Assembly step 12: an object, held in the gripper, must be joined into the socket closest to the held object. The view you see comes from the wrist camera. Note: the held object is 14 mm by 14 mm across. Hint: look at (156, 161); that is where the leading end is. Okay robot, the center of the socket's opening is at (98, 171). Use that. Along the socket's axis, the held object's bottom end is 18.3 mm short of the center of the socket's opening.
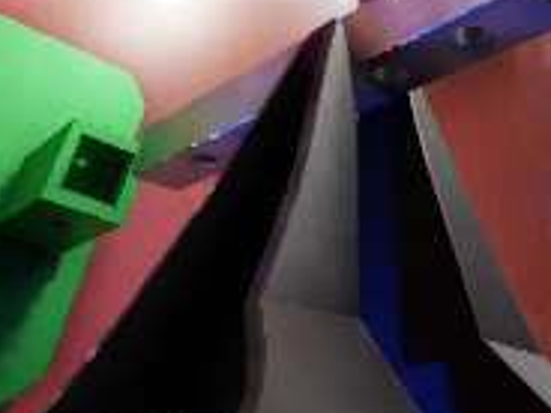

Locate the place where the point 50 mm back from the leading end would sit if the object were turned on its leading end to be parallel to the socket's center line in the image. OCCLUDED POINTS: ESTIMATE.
(254, 105)
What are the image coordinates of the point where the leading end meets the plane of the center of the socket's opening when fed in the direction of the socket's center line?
(128, 177)
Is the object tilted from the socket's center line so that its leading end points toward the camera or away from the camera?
Toward
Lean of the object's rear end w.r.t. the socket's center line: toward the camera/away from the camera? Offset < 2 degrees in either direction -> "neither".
Away
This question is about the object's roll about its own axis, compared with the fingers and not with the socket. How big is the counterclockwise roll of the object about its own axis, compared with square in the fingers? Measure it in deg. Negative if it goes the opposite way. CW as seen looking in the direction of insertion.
-1
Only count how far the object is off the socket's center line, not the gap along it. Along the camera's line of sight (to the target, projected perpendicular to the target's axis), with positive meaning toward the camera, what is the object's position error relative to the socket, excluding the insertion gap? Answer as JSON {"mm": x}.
{"mm": -6.5}
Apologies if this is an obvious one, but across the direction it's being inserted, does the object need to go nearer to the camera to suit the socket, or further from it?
nearer
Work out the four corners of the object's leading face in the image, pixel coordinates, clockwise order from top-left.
(141, 131), (182, 147), (171, 191), (128, 177)
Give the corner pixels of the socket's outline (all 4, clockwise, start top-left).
(83, 135), (133, 155), (113, 207), (60, 188)
